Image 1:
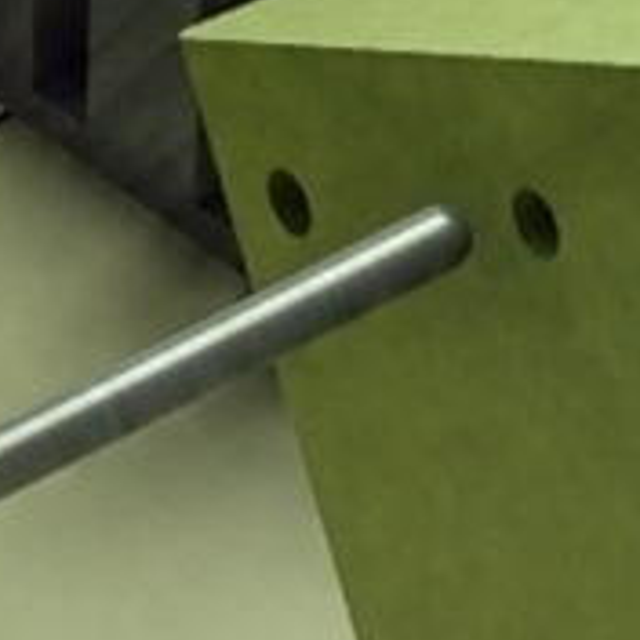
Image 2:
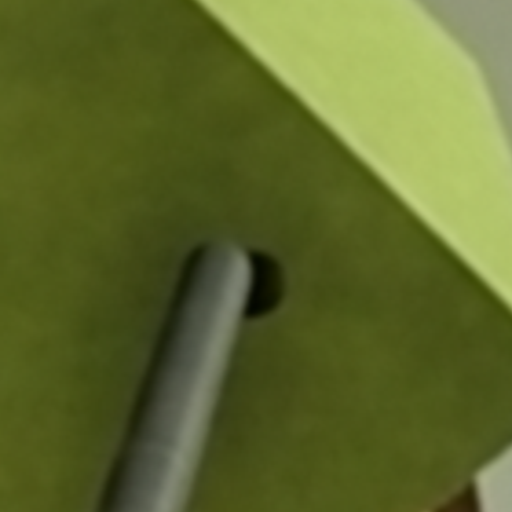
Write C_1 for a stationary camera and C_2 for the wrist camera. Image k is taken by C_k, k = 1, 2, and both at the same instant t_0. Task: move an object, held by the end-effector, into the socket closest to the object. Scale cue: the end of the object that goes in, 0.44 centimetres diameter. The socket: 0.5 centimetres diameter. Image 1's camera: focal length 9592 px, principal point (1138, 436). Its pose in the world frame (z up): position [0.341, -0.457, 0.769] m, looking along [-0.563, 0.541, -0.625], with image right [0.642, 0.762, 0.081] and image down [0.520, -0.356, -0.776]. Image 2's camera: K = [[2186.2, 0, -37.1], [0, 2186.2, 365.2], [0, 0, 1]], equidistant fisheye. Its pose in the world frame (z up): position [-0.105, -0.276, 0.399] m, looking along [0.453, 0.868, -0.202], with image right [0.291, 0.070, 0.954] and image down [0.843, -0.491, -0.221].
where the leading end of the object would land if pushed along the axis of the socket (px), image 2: (219, 242)

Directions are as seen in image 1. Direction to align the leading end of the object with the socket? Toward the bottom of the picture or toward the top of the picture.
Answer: down

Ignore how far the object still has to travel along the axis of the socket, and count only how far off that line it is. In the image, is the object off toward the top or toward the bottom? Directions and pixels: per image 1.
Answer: Top
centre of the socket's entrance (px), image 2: (250, 284)
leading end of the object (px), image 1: (467, 225)
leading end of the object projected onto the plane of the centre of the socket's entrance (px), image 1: (501, 211)

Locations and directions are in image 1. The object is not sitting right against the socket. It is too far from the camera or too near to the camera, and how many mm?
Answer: Too far from the camera, by 3.4 mm.

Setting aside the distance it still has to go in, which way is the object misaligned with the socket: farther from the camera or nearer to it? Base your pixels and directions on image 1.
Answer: Farther

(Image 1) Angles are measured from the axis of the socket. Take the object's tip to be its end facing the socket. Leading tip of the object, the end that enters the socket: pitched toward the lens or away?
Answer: Toward the lens
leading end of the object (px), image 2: (220, 260)
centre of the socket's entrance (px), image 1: (535, 223)
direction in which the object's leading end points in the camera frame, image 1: [0.81, -0.43, 0.40]
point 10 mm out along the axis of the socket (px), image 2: (257, 358)
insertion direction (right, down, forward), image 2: [0.07, -0.49, 0.87]
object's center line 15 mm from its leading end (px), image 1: (271, 324)

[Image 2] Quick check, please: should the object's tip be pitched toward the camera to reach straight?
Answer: Yes

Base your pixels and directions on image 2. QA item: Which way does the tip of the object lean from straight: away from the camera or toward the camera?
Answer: The tip leans 3° away from the camera.
